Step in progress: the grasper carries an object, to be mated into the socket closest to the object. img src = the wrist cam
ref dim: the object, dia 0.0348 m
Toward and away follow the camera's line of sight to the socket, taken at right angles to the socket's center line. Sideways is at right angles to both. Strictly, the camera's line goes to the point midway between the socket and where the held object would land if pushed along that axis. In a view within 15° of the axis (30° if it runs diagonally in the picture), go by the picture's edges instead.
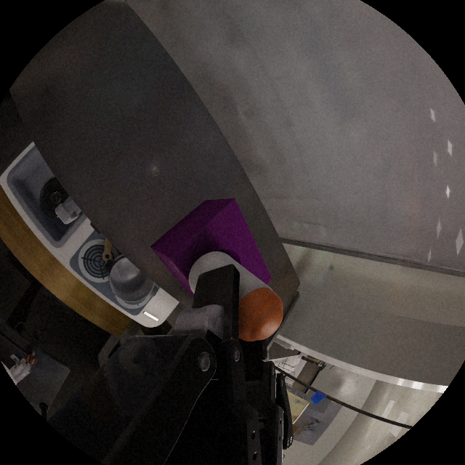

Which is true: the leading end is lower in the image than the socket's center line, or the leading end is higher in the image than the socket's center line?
Lower
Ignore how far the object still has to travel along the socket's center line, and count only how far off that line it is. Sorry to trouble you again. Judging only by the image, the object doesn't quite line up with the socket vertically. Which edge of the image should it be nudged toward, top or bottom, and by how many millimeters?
Top, 5.1 mm
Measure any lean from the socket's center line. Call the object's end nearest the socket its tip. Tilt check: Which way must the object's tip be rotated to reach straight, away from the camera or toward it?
The tip must be rotated 3° toward the camera.
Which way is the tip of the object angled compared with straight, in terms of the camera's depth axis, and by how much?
Away from the camera, 3°
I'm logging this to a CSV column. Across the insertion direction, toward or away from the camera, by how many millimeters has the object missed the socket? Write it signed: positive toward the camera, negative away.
14.5
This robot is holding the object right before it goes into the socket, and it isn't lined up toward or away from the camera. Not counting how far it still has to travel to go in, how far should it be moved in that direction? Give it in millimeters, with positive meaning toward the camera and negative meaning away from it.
-14.5 mm
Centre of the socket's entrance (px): [224, 271]
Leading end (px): [210, 273]
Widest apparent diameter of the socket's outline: 47 px
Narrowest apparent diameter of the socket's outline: 34 px
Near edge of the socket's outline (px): [207, 264]
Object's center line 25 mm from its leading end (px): [230, 292]
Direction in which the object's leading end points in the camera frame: [-0.55, -0.26, 0.80]
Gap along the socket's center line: 3.8 mm
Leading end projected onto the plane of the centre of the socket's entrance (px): [207, 272]
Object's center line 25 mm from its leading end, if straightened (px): [236, 285]
